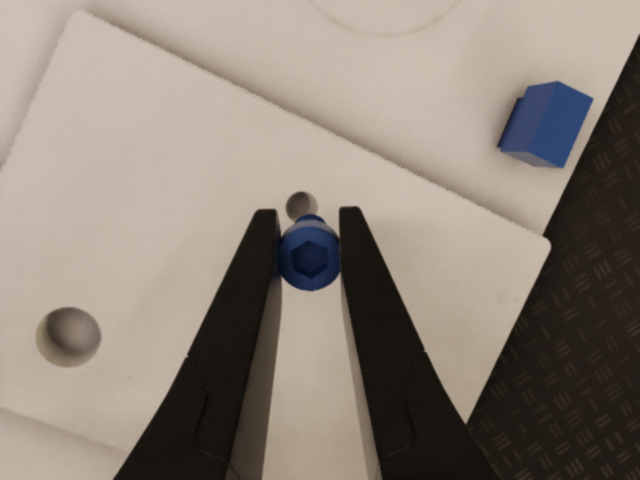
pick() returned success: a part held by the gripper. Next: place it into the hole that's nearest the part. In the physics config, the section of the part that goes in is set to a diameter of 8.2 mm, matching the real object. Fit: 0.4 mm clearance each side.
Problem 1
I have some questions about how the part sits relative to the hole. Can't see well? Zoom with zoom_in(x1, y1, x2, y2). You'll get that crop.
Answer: zoom_in(250, 160, 380, 290)
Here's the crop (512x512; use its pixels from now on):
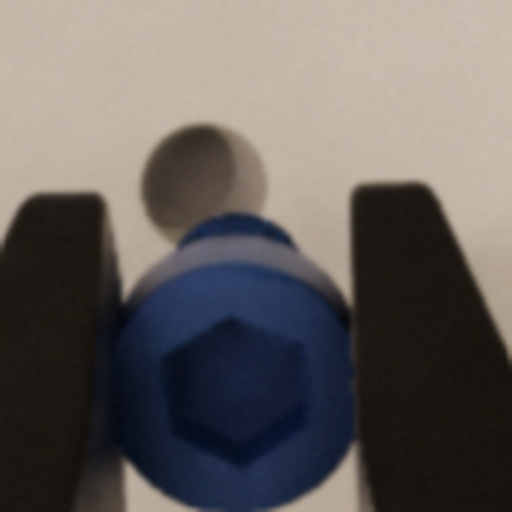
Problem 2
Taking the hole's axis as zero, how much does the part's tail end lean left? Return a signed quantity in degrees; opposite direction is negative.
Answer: 9.4
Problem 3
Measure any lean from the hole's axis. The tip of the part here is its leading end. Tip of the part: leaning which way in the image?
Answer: Right
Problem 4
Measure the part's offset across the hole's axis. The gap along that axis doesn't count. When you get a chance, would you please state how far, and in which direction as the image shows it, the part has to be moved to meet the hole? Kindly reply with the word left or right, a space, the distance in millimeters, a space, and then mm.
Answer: right 3 mm
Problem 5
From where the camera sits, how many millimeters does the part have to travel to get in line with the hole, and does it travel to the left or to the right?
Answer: 3 mm, to the right
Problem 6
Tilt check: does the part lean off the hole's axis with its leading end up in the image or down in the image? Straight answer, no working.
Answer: Up
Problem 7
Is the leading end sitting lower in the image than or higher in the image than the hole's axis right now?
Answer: Lower
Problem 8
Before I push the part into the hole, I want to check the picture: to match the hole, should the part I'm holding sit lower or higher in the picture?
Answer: higher
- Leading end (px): [237, 280]
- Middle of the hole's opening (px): [204, 187]
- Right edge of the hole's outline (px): [266, 186]
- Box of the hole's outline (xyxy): [141, 124, 266, 249]
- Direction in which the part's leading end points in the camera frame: [-0.01, -0.21, 0.98]
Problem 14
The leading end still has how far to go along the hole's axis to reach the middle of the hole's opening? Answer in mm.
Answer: Hard to tell from nearly end-on: probably 20 to 40 mm. A look from the side would settle it.
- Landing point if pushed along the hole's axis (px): [157, 220]
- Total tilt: 10.3°
